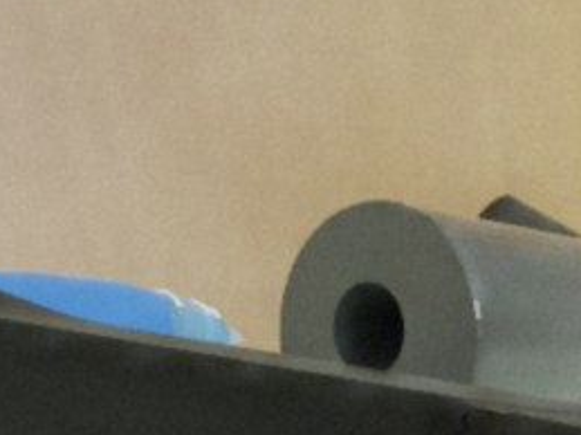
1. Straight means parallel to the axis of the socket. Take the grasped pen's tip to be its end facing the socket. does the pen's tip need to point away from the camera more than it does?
no
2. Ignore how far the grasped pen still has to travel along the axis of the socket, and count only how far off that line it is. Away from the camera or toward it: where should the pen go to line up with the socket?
Toward it
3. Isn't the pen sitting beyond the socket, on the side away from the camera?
Yes
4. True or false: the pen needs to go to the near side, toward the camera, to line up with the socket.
True
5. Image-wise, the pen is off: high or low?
Low
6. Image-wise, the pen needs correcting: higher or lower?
Higher
